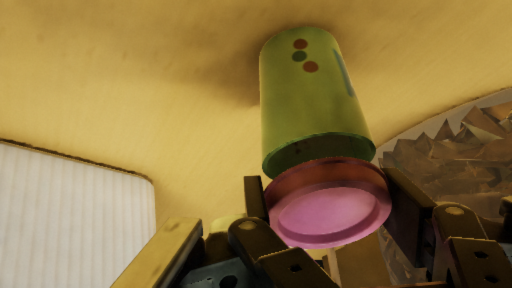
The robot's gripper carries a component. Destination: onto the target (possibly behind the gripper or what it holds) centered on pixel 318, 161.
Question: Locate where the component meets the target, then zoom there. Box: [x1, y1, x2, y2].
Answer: [230, 98, 420, 288]
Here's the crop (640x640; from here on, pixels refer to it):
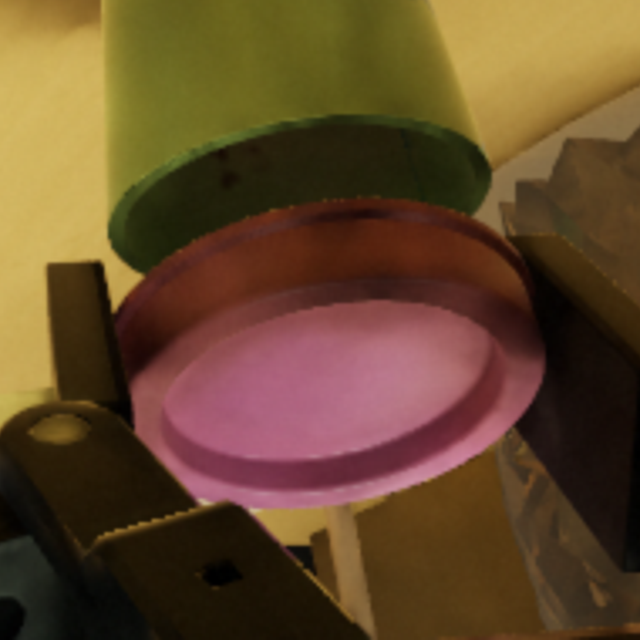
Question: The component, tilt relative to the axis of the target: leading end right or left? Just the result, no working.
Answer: Left
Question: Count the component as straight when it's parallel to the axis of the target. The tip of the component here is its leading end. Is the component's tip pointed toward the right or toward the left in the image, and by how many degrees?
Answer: Toward the left, 2°
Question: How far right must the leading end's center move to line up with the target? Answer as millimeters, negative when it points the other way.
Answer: 0.6
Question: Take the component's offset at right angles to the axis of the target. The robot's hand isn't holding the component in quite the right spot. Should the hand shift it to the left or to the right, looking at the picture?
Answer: It should shift it to the right.
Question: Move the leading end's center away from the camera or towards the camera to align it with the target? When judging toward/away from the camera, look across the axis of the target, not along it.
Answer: Towards
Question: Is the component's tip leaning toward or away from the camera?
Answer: It's leaning away from the camera.
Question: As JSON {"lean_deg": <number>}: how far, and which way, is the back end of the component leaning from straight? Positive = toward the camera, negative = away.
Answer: {"lean_deg": 12}
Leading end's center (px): [315, 336]
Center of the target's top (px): [298, 215]
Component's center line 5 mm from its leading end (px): [324, 373]
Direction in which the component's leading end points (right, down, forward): [-0.09, -0.74, 0.67]
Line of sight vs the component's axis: 57°
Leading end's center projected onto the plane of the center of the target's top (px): [295, 227]
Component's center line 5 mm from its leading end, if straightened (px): [323, 377]
